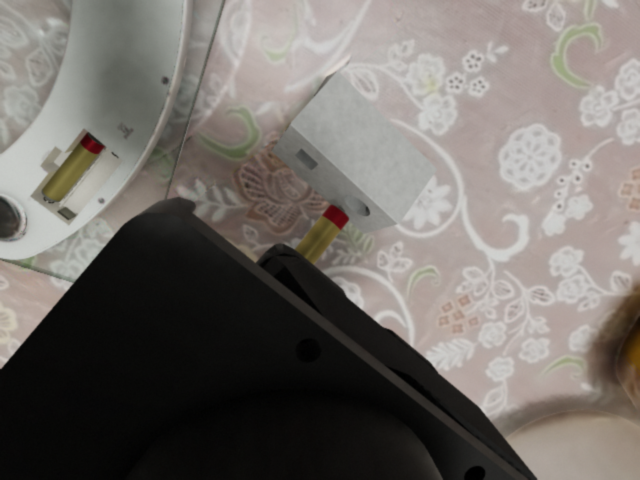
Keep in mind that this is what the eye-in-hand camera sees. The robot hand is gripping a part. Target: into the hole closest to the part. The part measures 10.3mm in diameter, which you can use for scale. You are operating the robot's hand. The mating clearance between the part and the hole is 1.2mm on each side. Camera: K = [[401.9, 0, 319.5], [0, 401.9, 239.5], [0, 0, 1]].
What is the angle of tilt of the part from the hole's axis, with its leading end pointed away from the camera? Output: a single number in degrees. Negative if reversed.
-12

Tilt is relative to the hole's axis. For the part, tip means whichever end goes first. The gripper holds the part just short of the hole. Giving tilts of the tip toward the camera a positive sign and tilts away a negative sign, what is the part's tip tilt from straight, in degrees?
+12°

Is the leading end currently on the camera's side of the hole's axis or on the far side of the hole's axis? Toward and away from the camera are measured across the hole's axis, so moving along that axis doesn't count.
far side

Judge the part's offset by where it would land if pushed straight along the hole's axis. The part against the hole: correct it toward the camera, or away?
toward the camera

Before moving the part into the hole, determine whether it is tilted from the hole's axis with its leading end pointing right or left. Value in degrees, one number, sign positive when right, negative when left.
1

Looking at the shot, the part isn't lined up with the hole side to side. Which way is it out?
Left

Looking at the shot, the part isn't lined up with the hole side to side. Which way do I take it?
Right

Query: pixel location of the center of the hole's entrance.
(356,205)

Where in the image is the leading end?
(342,209)

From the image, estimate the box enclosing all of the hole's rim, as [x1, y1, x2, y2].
[344, 194, 369, 216]

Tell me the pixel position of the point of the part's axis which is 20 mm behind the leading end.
(312,246)

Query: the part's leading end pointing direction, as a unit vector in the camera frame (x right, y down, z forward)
[0.62, -0.78, 0.11]

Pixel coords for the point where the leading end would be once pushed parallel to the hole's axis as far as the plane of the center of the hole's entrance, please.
(346,203)

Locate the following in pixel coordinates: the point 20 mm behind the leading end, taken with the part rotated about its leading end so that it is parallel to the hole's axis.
(314,245)
